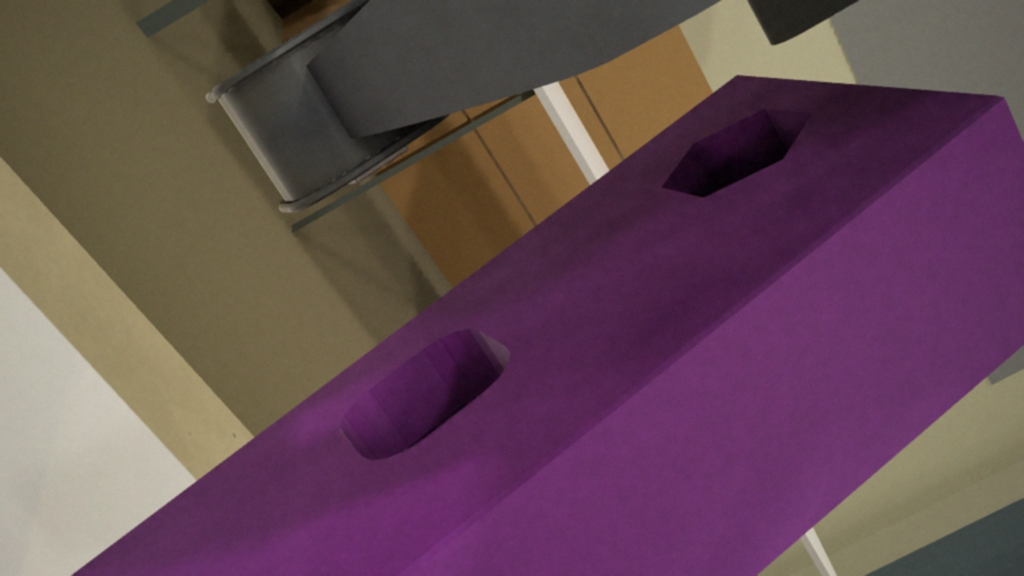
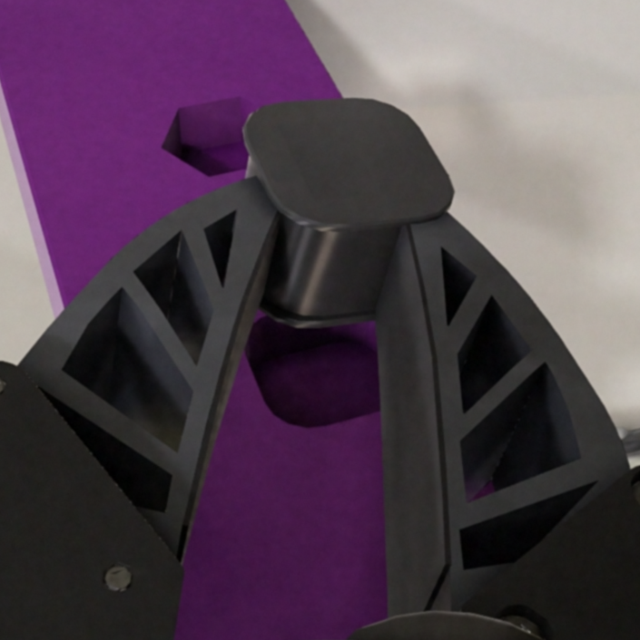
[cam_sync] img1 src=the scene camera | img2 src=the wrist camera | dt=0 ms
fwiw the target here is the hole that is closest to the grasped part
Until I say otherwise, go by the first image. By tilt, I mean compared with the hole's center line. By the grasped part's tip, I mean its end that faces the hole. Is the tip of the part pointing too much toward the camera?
Yes

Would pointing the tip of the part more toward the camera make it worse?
Yes

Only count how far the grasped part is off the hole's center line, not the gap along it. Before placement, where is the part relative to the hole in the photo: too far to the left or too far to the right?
It's too far to the right.

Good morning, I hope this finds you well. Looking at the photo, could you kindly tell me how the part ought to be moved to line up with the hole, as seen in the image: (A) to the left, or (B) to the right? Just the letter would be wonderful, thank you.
A

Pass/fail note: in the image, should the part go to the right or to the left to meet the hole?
To the left

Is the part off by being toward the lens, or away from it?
Toward the lens, 4 mm.
